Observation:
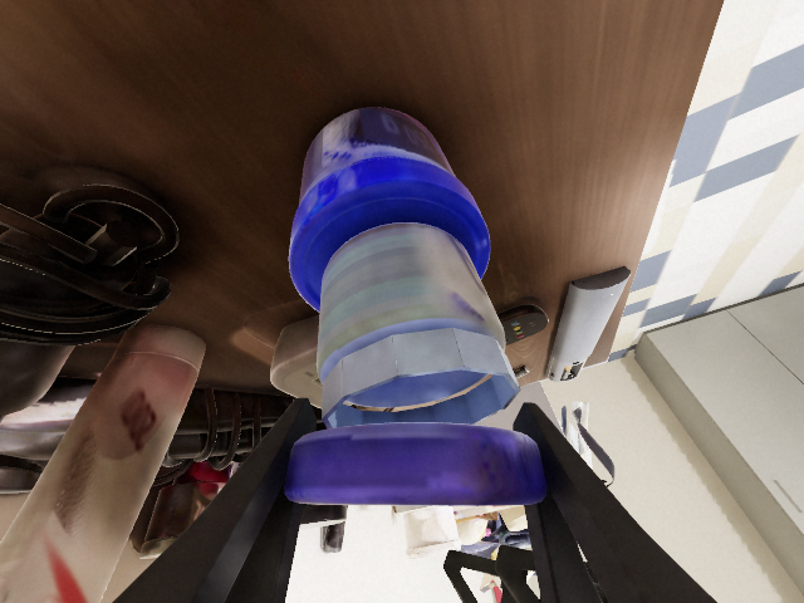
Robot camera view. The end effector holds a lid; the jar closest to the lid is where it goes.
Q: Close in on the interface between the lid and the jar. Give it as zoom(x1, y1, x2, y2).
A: zoom(230, 183, 650, 603)
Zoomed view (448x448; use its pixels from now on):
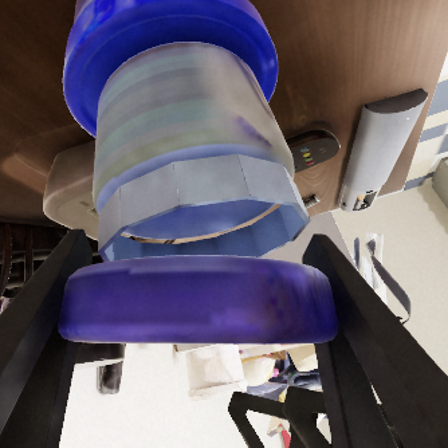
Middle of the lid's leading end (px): (198, 273)
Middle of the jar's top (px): (206, 245)
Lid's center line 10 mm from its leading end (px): (198, 321)
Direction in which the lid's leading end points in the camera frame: [0.02, -0.85, 0.53]
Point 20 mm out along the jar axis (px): (223, 337)
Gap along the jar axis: 6.4 mm
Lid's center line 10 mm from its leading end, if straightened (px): (205, 320)
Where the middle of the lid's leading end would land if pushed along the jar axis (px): (193, 247)

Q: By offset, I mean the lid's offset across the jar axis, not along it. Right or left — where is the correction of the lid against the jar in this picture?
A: Right

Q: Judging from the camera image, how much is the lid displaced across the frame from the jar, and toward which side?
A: 3.2 mm toward the left

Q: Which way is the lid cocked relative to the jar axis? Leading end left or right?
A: Right

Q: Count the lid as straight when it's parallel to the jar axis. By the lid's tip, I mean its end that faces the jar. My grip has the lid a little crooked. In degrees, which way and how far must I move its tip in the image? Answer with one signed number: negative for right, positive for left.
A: 10°

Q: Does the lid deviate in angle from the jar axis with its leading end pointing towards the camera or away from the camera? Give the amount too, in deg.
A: Towards, 6°

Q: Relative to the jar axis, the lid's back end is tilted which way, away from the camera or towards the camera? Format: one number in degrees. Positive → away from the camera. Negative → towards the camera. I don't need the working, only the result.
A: +6
